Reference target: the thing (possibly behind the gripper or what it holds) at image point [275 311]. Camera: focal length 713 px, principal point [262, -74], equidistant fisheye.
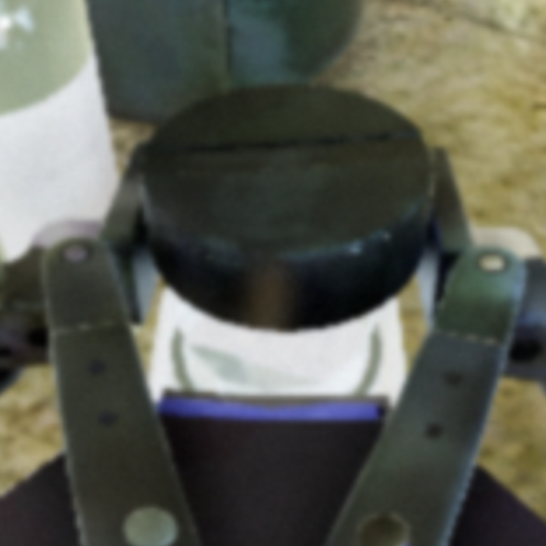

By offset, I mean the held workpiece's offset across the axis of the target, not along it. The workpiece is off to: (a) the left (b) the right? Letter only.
b

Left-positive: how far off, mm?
-2.8 mm

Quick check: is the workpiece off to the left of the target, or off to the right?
It's off to the right.

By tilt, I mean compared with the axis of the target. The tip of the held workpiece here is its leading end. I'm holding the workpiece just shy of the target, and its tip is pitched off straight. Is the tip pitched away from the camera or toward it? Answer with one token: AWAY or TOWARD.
TOWARD

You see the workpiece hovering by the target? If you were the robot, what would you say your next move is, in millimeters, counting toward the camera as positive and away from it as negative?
-6.6 mm

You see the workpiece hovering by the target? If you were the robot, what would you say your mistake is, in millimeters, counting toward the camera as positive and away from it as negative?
+6.6 mm

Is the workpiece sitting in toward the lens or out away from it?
in
